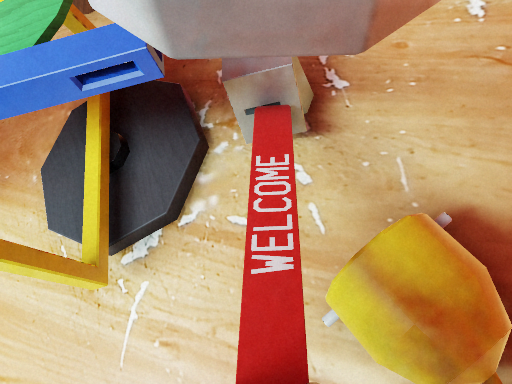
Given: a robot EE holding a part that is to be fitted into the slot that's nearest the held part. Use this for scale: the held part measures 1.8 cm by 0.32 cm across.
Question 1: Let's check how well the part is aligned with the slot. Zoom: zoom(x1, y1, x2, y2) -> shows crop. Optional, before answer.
zoom(180, 60, 360, 240)
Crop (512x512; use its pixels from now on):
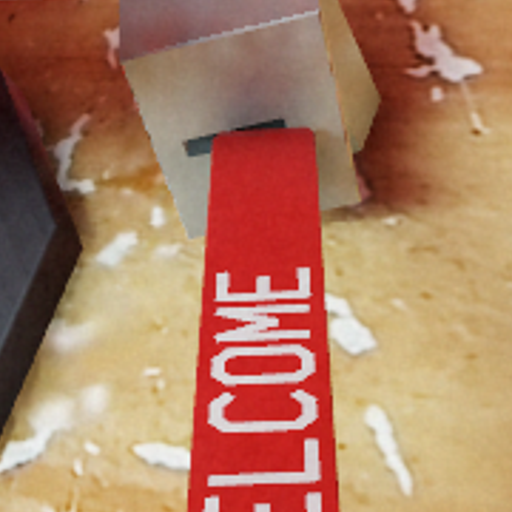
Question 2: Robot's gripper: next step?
Swing the part's back end 4° right and 12° to the far side, pivoting on its leading end. Twist it 9° counterclockwise, as seen from its back end. Move the part 5.2 mm left and 1.1 mm to the far side. Then slide it straight in.
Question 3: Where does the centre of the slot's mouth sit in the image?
(235, 138)
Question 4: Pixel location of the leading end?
(264, 132)
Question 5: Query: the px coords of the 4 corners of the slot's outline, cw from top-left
(181, 141), (284, 117), (288, 134), (187, 158)
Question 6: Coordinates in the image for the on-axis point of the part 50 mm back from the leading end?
(263, 296)
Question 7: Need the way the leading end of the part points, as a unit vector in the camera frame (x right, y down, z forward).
[0.03, -0.64, 0.77]
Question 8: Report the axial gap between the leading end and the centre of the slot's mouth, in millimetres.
0.6 mm
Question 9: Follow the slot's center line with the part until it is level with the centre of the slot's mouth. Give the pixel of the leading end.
(263, 130)
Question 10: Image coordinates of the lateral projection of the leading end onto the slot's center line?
(235, 140)
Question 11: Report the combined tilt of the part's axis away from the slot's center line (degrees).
13°
